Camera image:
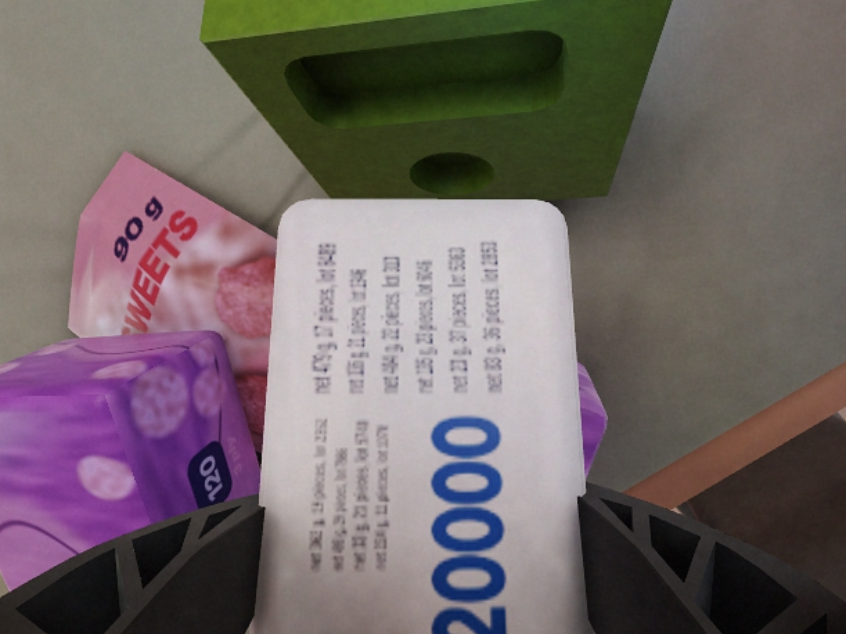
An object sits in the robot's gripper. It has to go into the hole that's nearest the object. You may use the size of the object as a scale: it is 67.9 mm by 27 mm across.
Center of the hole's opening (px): [426, 86]
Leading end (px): [424, 212]
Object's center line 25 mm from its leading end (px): [424, 309]
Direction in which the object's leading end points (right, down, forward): [-0.01, -0.97, 0.23]
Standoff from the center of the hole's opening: 33.5 mm
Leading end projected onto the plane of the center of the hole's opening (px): [426, 95]
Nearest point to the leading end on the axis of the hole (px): [424, 205]
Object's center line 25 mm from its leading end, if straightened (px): [422, 309]
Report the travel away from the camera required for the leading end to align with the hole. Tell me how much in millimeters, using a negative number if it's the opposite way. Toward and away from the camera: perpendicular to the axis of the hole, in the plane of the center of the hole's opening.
-3.8
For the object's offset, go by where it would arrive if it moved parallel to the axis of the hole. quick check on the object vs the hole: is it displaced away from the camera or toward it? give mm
away from the camera, 3.8 mm
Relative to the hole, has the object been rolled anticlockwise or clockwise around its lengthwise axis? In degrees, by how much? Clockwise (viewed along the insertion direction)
10.7° clockwise
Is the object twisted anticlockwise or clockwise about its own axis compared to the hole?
Clockwise
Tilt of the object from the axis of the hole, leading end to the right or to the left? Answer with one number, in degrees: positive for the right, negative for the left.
-0.9
